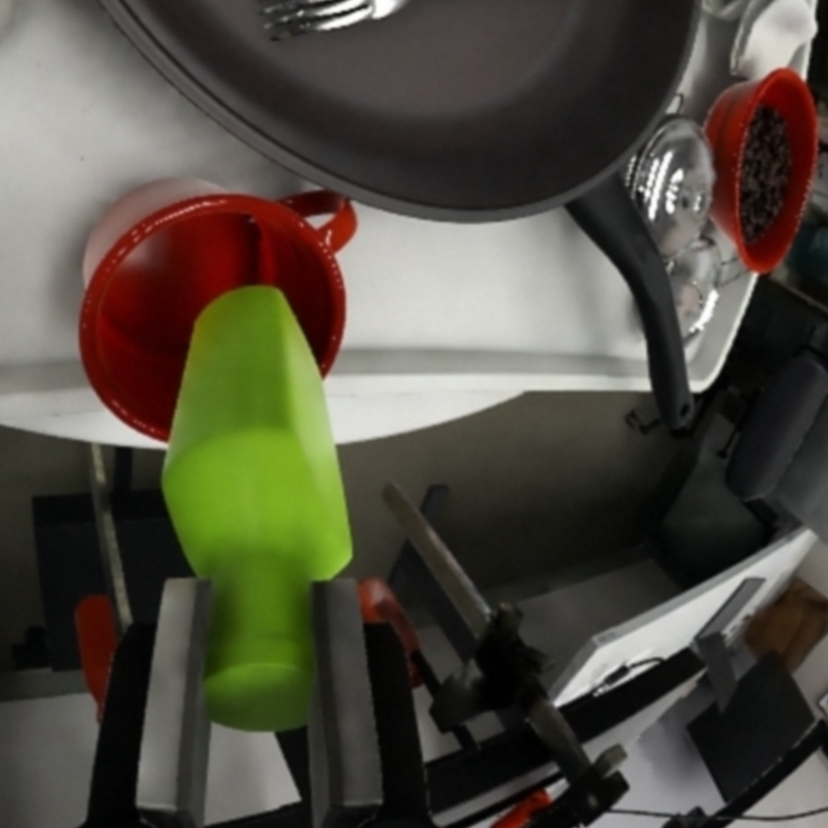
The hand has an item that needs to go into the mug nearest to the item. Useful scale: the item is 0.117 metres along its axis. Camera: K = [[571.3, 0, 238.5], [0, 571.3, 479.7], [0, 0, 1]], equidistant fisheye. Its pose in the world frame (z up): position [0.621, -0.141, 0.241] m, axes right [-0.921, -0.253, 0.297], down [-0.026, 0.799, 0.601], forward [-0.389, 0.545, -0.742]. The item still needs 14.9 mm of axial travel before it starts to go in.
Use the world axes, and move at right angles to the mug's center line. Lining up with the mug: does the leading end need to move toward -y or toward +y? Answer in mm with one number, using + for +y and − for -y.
2

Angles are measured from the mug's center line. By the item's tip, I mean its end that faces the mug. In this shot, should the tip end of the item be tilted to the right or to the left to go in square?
It should be tilted to the left.

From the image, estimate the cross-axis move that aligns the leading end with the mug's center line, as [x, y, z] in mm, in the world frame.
[8.3, 1.9, 0.0]

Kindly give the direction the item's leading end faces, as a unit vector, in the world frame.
[-0.31, -0.07, -0.95]
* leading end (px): [260, 351]
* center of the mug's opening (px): [220, 334]
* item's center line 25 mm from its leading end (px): [261, 391]
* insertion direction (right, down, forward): [-0.30, -0.60, 0.74]
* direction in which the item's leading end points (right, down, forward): [0.03, -0.62, 0.78]
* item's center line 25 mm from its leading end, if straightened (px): [290, 390]
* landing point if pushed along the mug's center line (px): [245, 332]
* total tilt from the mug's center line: 19°
